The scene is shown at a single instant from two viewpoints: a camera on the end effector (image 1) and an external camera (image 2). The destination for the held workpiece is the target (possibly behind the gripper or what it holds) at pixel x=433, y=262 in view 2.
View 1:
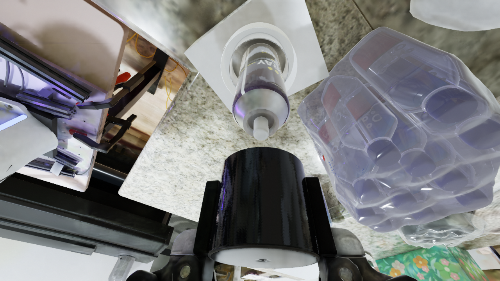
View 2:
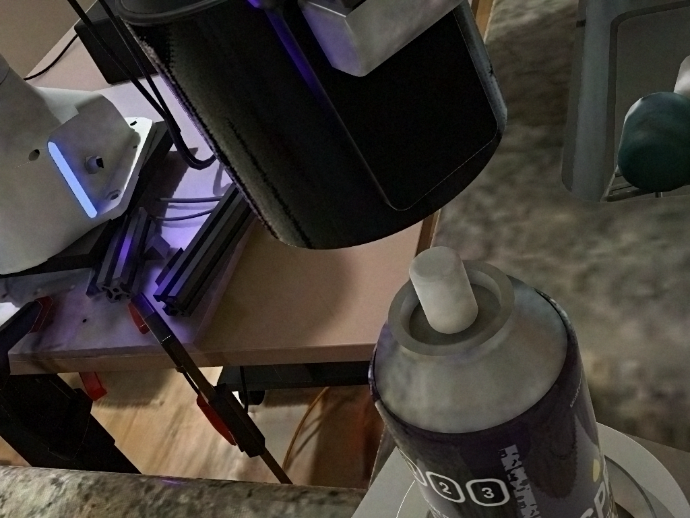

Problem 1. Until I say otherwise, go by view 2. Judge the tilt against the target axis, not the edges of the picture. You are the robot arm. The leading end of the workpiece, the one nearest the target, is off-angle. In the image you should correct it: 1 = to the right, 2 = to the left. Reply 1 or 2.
2
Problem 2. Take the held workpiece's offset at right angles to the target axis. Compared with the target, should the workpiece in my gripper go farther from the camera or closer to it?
It should go farther from the camera.
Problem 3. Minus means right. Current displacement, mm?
3.0 mm
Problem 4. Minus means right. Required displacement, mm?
-3.0 mm
